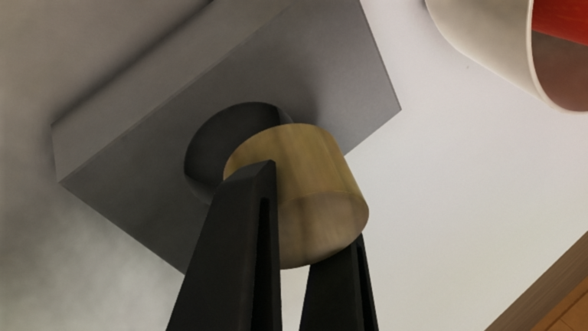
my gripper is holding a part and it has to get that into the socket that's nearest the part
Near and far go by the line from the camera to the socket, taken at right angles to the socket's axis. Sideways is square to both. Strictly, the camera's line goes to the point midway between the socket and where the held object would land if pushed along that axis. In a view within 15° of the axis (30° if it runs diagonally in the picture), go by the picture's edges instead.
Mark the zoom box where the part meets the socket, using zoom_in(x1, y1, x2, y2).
zoom_in(120, 50, 390, 320)
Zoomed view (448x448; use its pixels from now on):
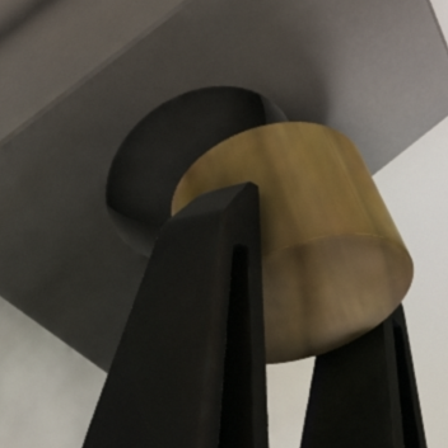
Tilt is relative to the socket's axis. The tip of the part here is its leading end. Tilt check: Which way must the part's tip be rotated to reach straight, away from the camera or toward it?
The tip must be rotated 8.3° away from the camera.
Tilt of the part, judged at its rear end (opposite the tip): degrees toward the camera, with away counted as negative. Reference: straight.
-8.3°
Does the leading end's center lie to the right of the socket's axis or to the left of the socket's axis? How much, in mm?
6.6 mm right
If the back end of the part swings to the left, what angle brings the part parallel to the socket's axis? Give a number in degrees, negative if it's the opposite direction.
-15.2
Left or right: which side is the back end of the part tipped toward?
Left
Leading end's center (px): (269, 194)
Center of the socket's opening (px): (206, 179)
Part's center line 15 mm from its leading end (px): (297, 269)
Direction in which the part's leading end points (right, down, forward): [-0.28, -0.73, 0.62]
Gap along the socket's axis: 11.9 mm
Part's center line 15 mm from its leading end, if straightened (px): (314, 247)
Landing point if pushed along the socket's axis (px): (239, 158)
